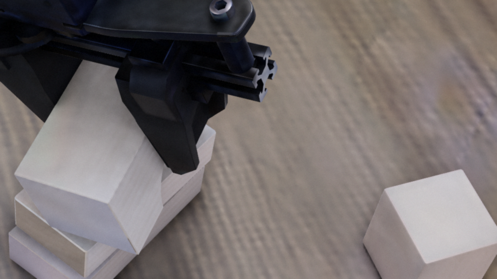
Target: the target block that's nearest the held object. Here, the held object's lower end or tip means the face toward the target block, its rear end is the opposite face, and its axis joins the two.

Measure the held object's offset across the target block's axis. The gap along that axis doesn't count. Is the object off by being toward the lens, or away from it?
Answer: Toward the lens, 4.5 mm.
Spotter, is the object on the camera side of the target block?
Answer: Yes
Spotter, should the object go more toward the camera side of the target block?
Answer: No
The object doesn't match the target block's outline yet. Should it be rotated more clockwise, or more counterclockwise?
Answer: It should be rotated more clockwise.
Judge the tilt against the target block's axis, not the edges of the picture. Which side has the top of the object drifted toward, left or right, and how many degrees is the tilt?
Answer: Left, 19.3°
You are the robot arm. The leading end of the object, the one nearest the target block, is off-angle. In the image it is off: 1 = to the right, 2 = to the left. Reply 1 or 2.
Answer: 1
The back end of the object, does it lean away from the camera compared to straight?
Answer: No
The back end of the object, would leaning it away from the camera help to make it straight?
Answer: Yes
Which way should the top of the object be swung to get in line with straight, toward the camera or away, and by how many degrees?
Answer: Away from the camera, 5.3°
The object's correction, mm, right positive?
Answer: -6.4 mm
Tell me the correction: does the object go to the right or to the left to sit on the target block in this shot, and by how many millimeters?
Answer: To the left, 6.4 millimeters
